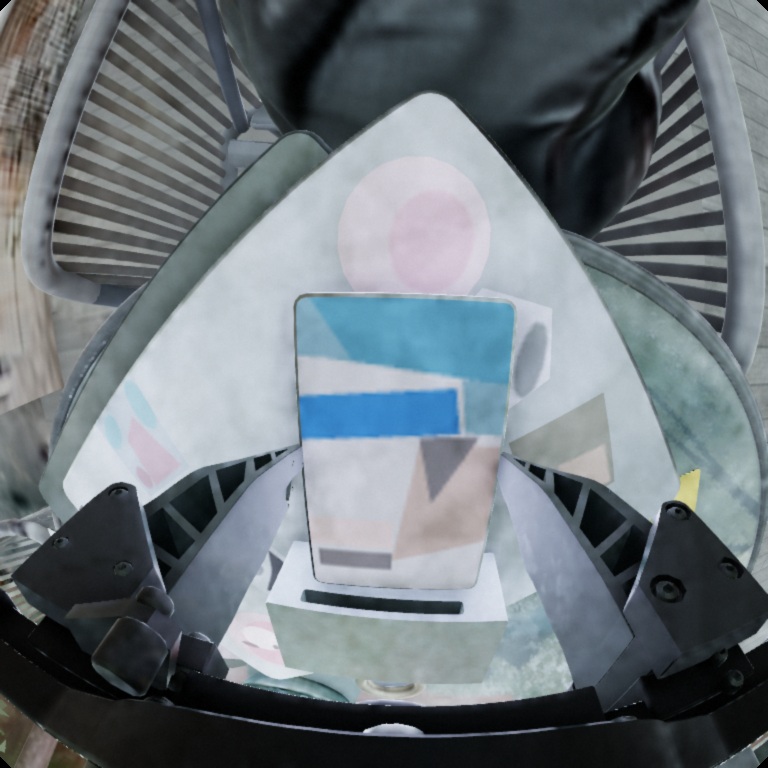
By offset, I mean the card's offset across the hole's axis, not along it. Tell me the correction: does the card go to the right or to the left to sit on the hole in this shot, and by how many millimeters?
To the left, 4.8 millimeters
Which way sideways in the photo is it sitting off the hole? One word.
right
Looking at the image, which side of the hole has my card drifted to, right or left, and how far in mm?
Right, 4.8 mm
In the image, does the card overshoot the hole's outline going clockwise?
No.
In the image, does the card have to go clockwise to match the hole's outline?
Yes.
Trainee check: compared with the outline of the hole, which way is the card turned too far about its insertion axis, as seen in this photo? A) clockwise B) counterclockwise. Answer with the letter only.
B
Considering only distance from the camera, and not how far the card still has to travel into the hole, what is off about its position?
It is too far from the camera
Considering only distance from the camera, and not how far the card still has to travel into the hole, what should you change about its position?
Move it closer to the camera
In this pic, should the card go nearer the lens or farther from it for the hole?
Nearer
